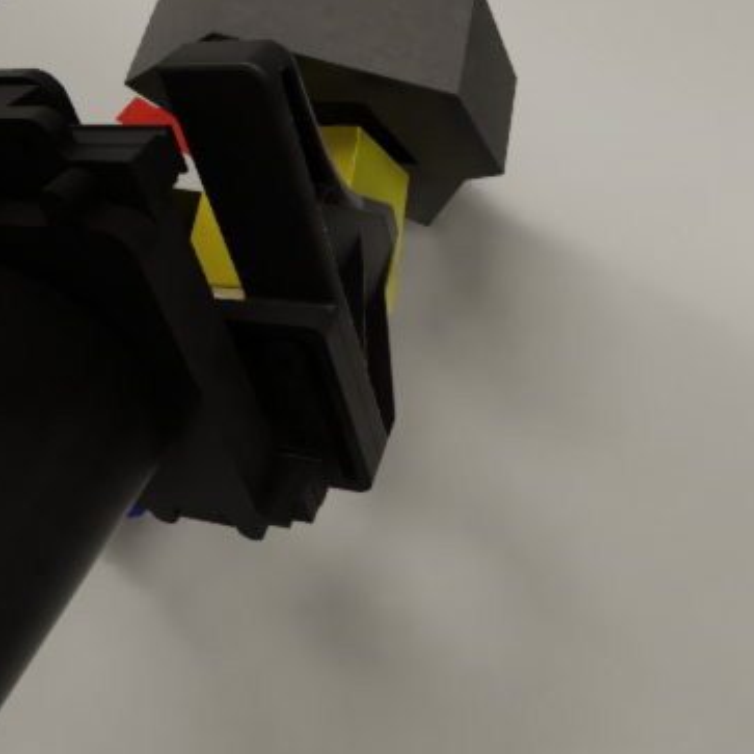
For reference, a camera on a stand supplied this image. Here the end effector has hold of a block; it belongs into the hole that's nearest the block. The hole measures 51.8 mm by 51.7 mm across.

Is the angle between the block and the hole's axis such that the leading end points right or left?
Left
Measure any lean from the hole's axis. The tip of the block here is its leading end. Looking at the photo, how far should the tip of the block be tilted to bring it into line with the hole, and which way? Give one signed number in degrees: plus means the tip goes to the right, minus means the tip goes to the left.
4°
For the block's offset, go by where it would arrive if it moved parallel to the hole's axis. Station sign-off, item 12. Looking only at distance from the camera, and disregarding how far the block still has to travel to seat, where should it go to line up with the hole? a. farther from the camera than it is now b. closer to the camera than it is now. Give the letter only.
b
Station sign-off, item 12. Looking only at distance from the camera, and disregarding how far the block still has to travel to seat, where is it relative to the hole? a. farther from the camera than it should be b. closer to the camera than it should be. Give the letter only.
a
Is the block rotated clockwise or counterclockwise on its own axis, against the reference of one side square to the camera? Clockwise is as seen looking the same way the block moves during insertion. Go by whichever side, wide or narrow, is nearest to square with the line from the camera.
Counterclockwise
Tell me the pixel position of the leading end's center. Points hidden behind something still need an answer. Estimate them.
(320, 151)
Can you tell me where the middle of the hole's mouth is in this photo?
(322, 133)
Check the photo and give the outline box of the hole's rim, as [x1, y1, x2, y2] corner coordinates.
[212, 96, 419, 164]
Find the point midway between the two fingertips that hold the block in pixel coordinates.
(318, 214)
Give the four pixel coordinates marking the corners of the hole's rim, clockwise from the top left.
(212, 96), (364, 102), (419, 164), (291, 156)
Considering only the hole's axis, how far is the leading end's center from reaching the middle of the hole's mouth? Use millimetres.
3.8 mm
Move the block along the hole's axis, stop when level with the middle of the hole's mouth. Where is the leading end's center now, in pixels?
(322, 141)
